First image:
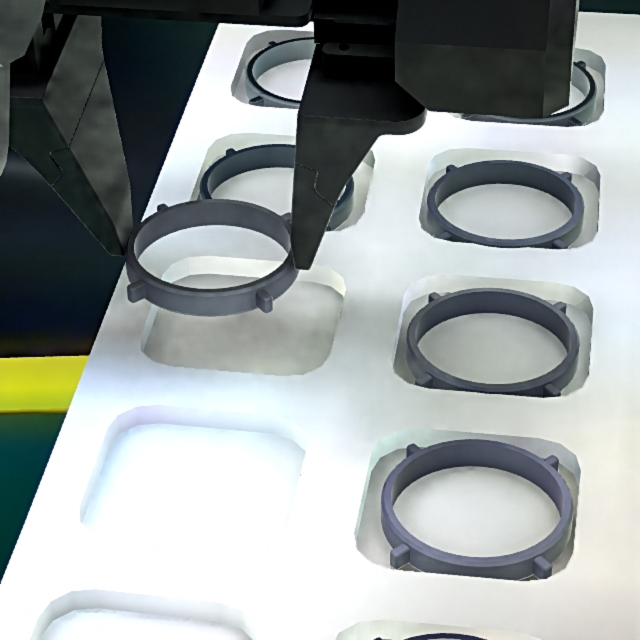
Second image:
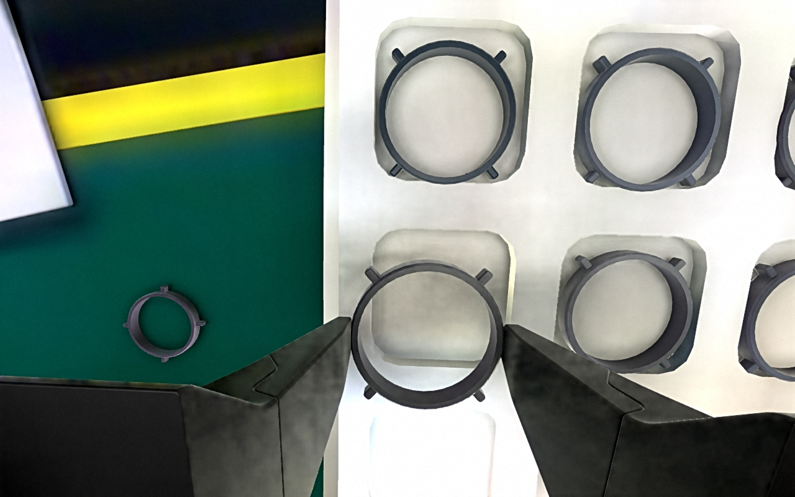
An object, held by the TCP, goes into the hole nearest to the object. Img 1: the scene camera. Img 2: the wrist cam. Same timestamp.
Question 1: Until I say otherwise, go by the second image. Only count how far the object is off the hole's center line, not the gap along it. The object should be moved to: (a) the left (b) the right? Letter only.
b
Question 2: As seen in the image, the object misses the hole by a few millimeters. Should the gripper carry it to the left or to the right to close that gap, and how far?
To the right, 8.1 mm
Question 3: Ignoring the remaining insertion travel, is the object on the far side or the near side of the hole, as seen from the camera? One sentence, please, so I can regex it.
It is on the far side.
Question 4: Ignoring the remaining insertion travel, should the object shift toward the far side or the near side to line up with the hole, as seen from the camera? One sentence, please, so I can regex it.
It should shift toward the near side.
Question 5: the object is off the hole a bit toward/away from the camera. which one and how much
away, 2.4 mm
